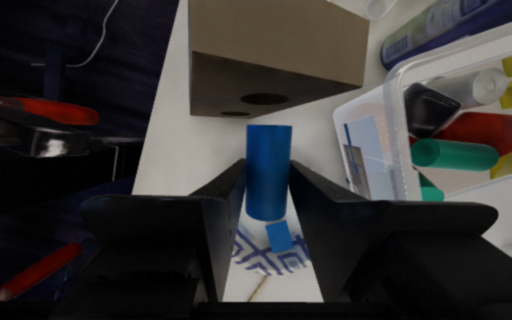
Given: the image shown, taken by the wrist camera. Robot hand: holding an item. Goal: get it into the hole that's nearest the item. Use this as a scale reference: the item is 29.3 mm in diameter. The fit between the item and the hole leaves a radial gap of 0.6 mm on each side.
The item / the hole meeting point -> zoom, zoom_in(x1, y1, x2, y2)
zoom_in(200, 80, 380, 260)
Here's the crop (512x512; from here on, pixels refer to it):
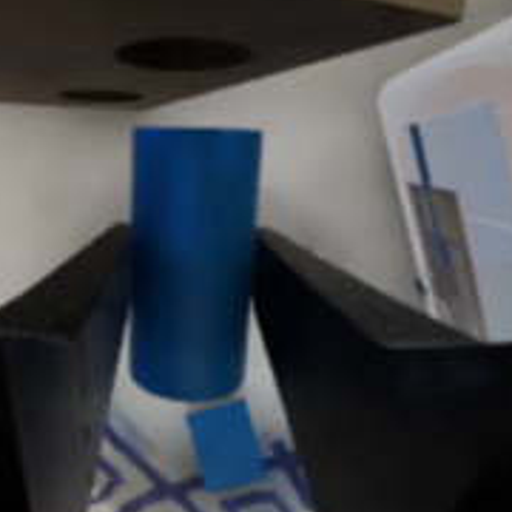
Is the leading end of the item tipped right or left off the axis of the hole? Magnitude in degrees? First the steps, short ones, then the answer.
Leading end at x=197, y=128
50 mm back along its center line: x=188, y=334
If it were straight, that would be at x=191, y=339
The difference has a component of 3.4 px left
At about 4.08 px/mm, that's 3.4 / 4.08 = 0.8 mm
Its back end leans asin(0.8 / 50) = 1° that way, so its leading end points right
So: 1° right
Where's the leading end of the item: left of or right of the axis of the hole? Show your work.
Leading end at x=197, y=128, hole at x=183, y=57
Gap along the axis ≈ 15.3 mm
Pushed straight in, it lands at x=198, y=57
Its miss has a component of 15.7 px right
Scale that way ≈ 4.55 px/mm
Offset = 15.7 / 4.55 = 3.5 mm
So: right
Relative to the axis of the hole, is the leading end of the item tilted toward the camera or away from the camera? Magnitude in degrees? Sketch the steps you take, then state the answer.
If it were straight, the item would be seen about 86° from end-on
It's seen about 89° from end-on
Its back end leans 89 - 86 = 3° away from the camera, so its leading end points toward the camera
So: 3° toward
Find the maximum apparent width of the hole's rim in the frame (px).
140
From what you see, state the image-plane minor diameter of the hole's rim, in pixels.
33
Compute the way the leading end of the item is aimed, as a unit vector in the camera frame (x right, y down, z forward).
[0.03, -0.98, -0.21]
